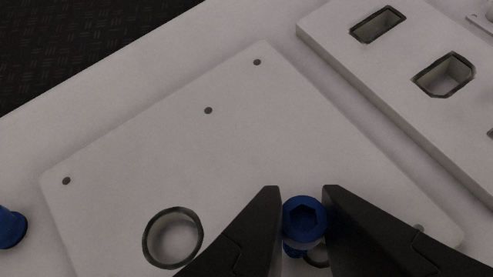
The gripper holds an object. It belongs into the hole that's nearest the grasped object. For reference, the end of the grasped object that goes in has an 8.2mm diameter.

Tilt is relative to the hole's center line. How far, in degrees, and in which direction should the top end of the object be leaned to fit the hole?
6° to the left

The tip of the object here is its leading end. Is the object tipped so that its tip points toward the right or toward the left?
Its tip points toward the left.

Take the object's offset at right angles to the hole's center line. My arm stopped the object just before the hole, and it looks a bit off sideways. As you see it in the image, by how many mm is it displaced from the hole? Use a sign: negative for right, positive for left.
+7 mm

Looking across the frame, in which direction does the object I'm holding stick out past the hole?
To the left.
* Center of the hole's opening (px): (319, 247)
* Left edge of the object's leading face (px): (282, 245)
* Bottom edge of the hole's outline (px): (320, 262)
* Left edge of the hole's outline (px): (304, 248)

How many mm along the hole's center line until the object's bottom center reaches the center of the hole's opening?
Hard to tell from nearly end-on: probably 0 to 8 mm. A look from the side would settle it.
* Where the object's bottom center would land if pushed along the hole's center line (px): (295, 247)
